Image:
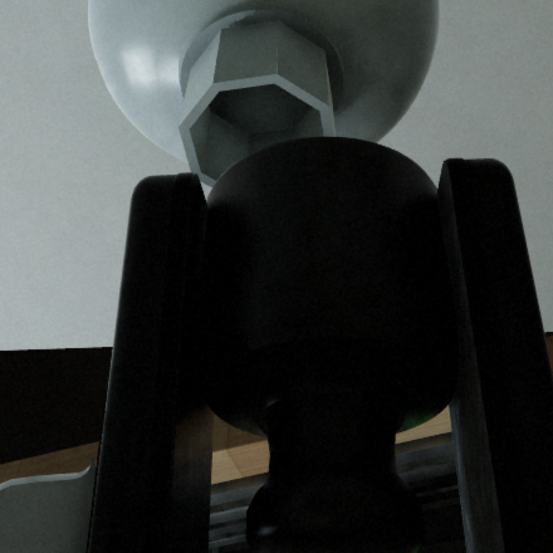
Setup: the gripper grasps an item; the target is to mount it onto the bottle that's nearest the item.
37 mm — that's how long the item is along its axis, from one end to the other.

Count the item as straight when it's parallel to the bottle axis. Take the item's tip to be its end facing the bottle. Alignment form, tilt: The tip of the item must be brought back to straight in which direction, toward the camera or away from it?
The tip must be brought back 15° away from the camera.
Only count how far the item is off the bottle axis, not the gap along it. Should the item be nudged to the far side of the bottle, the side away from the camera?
Yes
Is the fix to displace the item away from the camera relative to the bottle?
Yes
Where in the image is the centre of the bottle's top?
(259,142)
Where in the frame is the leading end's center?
(322,208)
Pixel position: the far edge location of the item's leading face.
(319,270)
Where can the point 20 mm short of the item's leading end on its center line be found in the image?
(329,373)
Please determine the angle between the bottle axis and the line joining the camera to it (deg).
35
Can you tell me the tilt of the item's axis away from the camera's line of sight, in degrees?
54
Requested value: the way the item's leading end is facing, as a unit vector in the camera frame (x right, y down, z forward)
[-0.01, -0.70, 0.71]
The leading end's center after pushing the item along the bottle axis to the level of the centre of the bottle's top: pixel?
(317,123)
